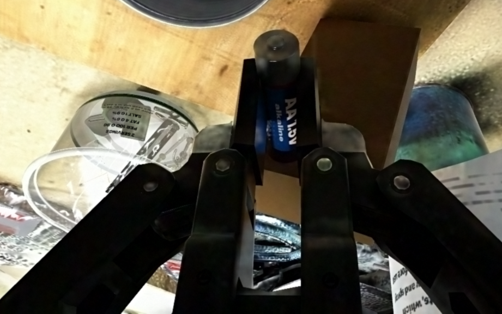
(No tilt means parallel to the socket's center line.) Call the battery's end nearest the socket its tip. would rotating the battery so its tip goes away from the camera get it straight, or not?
no

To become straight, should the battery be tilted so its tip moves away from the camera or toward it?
It should be tilted so its tip moves toward the camera.

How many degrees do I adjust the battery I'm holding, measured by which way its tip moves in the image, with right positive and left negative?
3°

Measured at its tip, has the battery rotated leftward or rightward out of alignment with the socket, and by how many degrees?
Leftward, 3°

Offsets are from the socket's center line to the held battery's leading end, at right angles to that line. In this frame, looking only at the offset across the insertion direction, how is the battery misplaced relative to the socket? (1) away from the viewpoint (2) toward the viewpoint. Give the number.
1
